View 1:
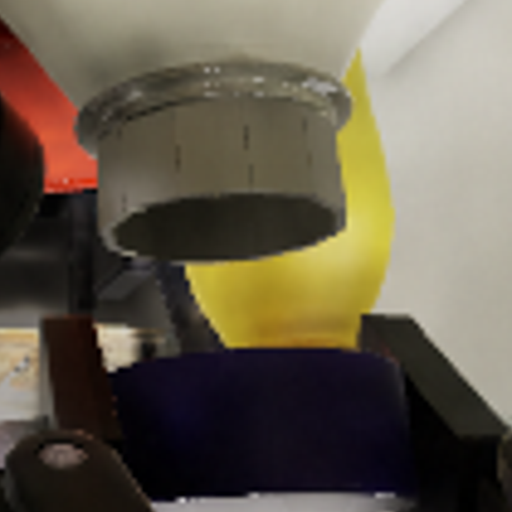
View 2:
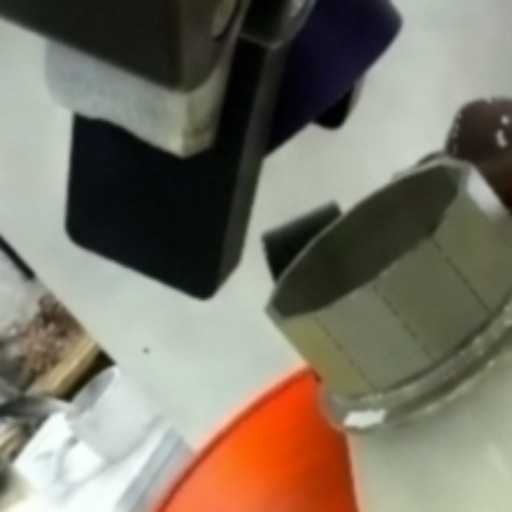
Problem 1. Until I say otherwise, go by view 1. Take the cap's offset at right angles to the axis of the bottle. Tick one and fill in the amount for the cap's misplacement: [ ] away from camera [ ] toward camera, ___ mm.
Toward camera, 2.0 mm

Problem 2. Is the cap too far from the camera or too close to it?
Too close to the camera, by 2.0 mm.

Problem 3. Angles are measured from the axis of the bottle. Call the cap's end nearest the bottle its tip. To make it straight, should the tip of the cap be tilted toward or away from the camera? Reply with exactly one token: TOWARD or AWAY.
TOWARD

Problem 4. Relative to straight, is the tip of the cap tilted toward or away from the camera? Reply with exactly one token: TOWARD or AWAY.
AWAY

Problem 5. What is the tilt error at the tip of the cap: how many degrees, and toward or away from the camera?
2° away from the camera
